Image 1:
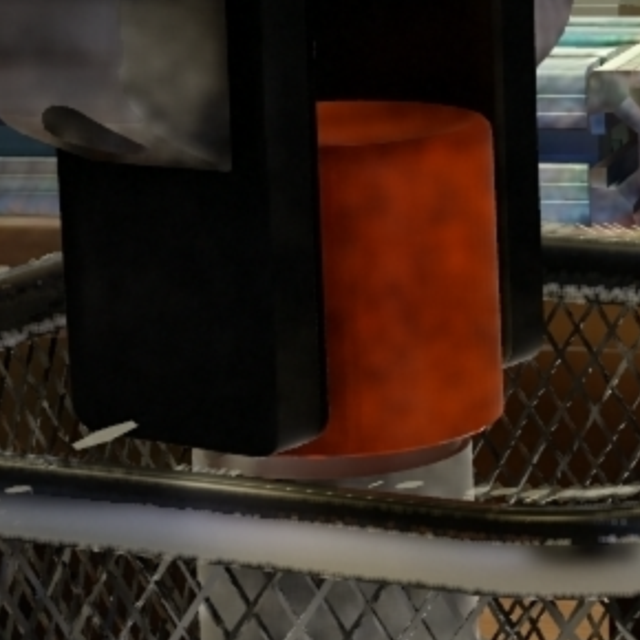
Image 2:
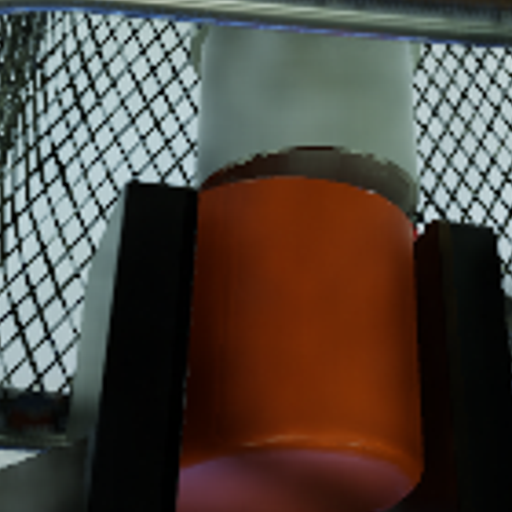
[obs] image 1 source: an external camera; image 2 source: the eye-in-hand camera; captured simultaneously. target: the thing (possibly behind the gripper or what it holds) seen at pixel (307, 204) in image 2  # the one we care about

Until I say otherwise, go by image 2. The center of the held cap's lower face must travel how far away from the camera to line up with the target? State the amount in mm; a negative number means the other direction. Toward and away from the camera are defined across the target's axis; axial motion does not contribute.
-1.9
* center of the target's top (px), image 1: (332, 443)
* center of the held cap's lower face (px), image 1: (341, 416)
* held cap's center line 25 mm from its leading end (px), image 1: (329, 124)
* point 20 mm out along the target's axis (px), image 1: (322, 213)
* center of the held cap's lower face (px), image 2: (283, 240)
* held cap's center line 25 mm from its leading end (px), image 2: (278, 490)
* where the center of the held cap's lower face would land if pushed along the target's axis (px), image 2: (283, 214)
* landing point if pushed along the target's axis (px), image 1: (343, 451)
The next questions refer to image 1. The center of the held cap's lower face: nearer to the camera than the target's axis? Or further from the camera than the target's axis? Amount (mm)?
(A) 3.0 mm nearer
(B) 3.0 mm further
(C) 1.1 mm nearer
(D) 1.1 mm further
A
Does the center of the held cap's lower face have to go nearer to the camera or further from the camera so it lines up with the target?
further
